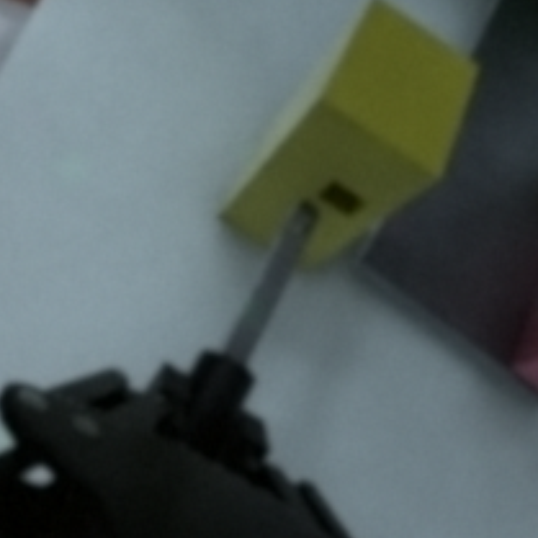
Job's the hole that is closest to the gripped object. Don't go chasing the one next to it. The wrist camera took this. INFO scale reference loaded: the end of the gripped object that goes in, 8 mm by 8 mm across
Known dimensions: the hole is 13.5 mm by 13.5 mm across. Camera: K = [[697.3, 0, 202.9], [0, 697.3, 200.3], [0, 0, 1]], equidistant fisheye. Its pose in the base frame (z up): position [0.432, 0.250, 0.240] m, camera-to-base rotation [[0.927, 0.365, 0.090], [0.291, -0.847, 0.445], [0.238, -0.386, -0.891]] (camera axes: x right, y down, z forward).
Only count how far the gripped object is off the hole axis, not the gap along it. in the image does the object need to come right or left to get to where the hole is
right
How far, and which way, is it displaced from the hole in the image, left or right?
9 mm left
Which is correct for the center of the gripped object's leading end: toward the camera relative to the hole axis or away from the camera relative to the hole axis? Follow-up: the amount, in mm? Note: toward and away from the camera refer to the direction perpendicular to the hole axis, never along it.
0 mm
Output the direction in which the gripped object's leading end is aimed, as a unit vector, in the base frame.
[0.19, 0.98, -0.03]
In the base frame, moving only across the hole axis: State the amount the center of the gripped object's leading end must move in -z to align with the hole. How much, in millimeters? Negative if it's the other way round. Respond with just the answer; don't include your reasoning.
-1
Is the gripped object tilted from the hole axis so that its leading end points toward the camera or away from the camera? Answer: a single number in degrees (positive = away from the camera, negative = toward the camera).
2
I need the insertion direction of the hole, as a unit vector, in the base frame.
[0.19, 0.98, 0.00]
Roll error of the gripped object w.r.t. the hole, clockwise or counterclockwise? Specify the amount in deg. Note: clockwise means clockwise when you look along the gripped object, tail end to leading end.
Can't tell exactly from this view: probably between 12° clockwise and 32° counterclockwise. A closer look or another angle would help.
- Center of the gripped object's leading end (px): (308, 205)
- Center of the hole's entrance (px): (342, 199)
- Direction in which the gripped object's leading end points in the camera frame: [0.45, -0.75, 0.48]
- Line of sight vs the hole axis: 58°
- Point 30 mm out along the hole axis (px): (304, 278)
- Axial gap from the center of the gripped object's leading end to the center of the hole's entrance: 7 mm
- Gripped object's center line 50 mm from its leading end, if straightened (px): (237, 343)
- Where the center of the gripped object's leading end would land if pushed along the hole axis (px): (317, 187)
